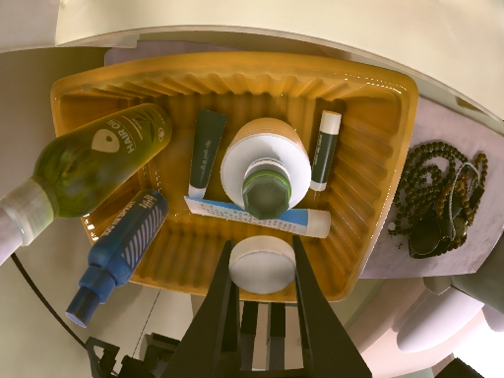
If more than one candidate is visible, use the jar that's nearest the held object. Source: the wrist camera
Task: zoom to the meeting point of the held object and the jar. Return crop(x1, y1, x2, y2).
crop(180, 140, 330, 290)
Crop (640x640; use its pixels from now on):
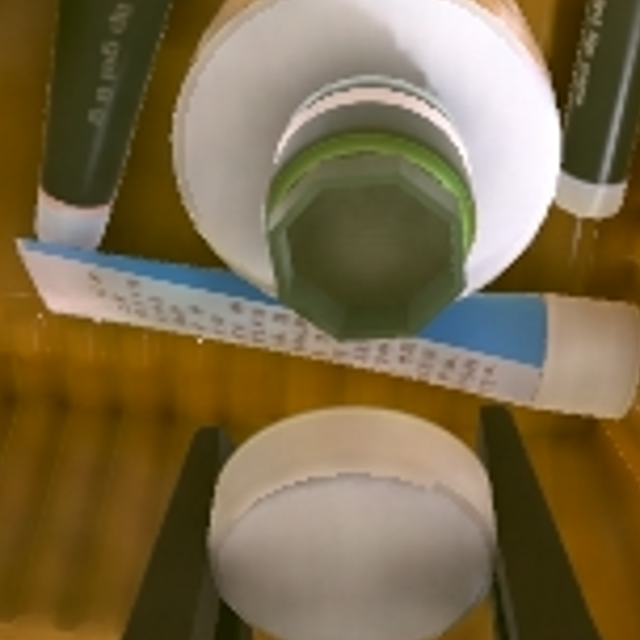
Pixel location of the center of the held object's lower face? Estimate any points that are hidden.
[353, 511]
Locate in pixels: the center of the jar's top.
[368, 263]
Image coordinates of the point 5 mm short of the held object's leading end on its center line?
[353, 542]
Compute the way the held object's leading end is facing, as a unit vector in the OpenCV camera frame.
[0.04, -0.43, 0.90]
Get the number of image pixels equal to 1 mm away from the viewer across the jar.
6.7
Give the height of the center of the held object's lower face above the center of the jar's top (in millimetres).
28.2
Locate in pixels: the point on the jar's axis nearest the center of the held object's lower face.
[359, 401]
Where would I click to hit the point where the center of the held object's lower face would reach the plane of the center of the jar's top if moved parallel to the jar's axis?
[363, 365]
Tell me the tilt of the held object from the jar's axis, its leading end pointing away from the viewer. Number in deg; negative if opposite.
2
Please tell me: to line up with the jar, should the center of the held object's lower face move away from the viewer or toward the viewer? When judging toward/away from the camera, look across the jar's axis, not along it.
Toward
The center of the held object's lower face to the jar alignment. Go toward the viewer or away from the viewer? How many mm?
16.5 mm toward
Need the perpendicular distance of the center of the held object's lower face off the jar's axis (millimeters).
16.5
